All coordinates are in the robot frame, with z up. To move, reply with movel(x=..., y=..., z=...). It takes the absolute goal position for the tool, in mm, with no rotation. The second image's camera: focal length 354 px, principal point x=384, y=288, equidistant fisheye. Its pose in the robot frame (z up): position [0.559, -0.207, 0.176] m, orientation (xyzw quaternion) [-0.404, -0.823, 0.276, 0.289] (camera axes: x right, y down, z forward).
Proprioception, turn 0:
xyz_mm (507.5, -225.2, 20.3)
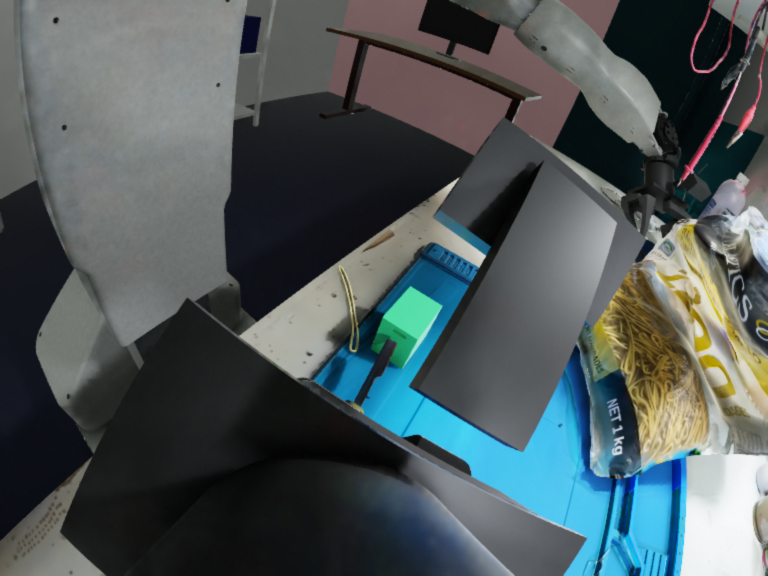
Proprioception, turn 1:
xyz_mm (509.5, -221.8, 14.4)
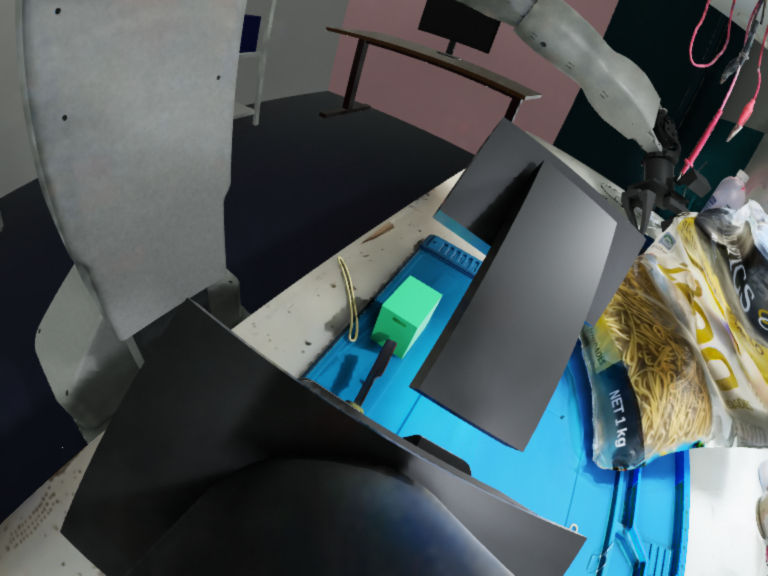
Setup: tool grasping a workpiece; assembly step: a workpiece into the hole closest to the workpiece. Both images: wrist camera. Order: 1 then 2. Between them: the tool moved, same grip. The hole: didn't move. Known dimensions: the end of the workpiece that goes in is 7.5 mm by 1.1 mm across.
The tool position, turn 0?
(507.5, -225.2, 20.3)
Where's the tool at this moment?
(509.5, -221.8, 14.4)
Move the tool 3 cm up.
movel(x=509.5, y=-221.8, z=44.4)
